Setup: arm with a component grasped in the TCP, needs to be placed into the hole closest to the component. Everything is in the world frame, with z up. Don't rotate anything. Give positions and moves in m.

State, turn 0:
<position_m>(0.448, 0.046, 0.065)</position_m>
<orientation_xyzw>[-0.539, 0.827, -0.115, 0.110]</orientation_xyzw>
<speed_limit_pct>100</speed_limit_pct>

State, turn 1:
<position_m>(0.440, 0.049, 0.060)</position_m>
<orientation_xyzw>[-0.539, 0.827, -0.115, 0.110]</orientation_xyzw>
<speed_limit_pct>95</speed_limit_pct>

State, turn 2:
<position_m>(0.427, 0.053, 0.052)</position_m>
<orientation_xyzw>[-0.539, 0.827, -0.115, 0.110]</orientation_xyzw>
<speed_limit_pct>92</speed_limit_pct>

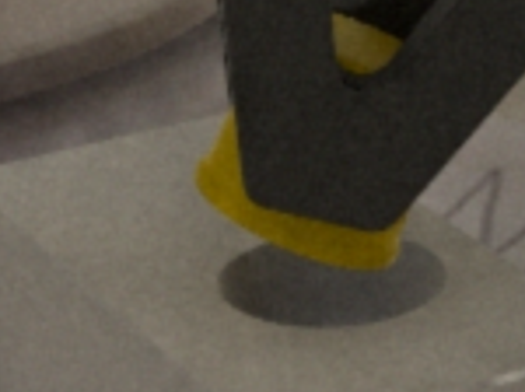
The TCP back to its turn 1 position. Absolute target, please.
(0.440, 0.049, 0.060)
